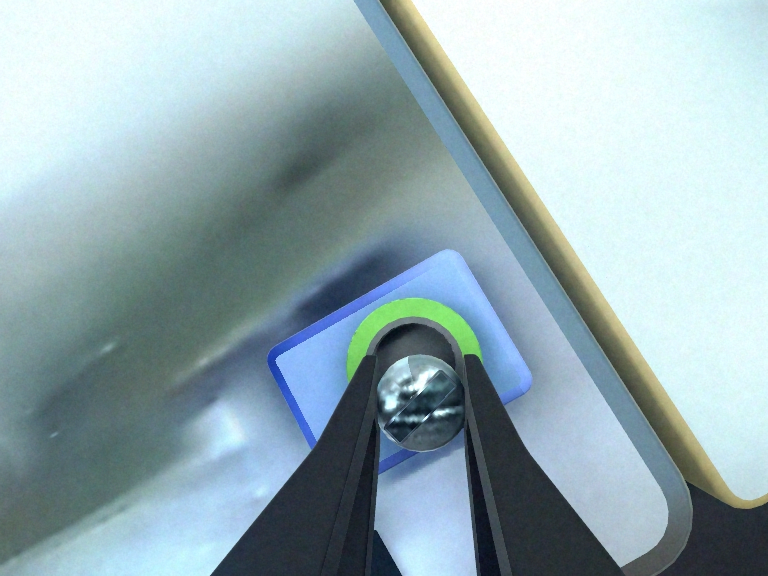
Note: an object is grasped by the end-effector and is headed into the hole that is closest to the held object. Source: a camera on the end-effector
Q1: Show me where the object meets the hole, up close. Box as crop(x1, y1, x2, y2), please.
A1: crop(310, 270, 590, 550)
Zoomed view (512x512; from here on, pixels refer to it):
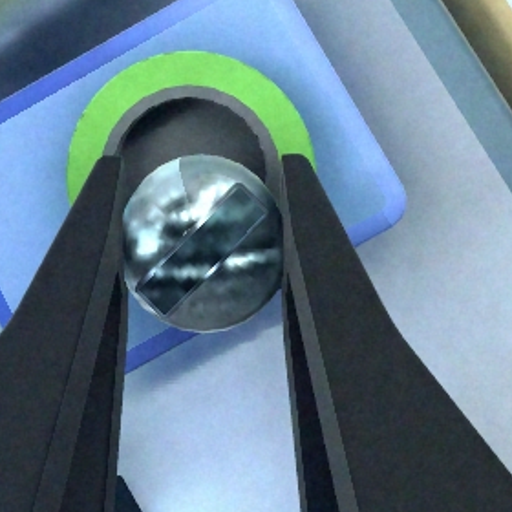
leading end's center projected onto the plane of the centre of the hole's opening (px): [203, 229]
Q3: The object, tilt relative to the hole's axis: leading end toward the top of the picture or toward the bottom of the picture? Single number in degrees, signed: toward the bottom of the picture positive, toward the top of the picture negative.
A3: -3
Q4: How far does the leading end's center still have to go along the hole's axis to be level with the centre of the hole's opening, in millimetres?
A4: Can't tell exactly from nearly end-on: probably 0 to 11 mm. A look from the side would settle it.
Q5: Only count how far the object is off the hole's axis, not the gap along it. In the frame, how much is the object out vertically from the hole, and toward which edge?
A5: 8.0 mm, toward the bottom edge
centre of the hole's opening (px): [189, 175]
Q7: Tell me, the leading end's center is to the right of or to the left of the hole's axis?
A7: right
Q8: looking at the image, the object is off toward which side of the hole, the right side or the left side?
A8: the right side
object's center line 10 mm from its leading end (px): [201, 247]
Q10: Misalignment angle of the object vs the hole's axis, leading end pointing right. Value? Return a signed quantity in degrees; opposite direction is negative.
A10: 0
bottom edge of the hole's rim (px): [190, 256]
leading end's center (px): [202, 233]
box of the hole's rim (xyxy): [111, 96, 269, 256]
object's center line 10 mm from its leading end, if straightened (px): [201, 243]
